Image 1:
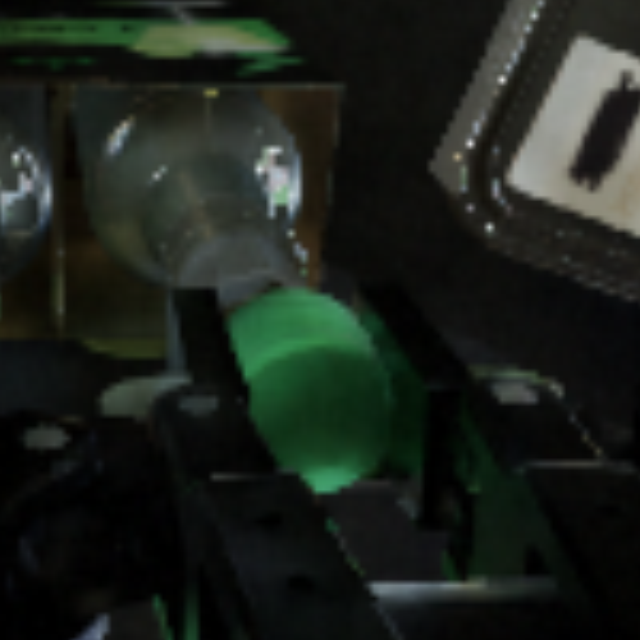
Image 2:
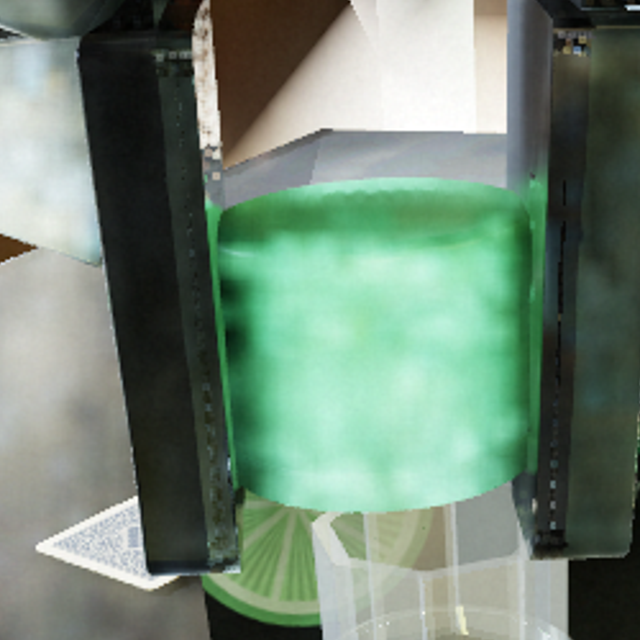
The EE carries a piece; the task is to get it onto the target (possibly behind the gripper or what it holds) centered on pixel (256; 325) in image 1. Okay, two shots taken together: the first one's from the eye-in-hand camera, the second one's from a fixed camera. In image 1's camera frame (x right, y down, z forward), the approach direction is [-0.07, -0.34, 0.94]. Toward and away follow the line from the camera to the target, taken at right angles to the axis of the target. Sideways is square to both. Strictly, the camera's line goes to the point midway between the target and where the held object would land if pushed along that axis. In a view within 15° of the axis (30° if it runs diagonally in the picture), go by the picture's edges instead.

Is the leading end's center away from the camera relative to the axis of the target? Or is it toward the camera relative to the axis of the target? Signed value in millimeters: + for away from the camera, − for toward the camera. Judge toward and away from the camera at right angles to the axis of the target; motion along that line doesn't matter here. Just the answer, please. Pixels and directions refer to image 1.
+5
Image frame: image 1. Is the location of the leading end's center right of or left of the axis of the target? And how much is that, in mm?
right, 2 mm
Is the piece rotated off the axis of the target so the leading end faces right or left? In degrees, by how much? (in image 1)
right, 2 deg
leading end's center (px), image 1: (287, 360)
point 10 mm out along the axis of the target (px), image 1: (269, 354)
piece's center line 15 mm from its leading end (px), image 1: (308, 411)
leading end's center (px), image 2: (380, 452)
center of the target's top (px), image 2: (437, 521)
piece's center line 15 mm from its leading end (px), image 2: (371, 260)
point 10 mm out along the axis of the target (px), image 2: (431, 399)
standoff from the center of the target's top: 5 mm
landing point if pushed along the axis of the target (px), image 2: (384, 505)
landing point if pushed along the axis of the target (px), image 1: (280, 346)
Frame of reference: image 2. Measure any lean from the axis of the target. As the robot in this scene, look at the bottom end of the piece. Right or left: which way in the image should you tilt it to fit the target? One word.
right
